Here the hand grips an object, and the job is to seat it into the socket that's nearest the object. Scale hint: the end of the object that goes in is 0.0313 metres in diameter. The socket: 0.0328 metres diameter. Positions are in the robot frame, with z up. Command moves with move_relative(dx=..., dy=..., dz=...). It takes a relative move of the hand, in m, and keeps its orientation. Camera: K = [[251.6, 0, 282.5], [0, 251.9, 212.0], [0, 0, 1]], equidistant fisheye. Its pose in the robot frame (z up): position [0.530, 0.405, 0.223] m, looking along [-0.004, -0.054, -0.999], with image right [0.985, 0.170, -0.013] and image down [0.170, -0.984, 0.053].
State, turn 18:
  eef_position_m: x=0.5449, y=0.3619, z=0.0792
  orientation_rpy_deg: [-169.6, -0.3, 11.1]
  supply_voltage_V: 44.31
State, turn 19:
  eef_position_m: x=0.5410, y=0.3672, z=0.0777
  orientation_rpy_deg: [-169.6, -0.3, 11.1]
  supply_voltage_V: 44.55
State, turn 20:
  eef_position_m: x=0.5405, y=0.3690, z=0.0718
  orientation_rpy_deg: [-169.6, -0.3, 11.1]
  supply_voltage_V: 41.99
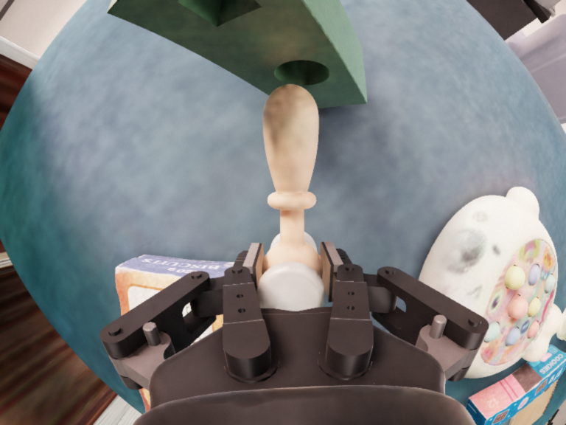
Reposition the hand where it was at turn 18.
move_relative(dx=0.0044, dy=-0.0071, dz=0.0074)
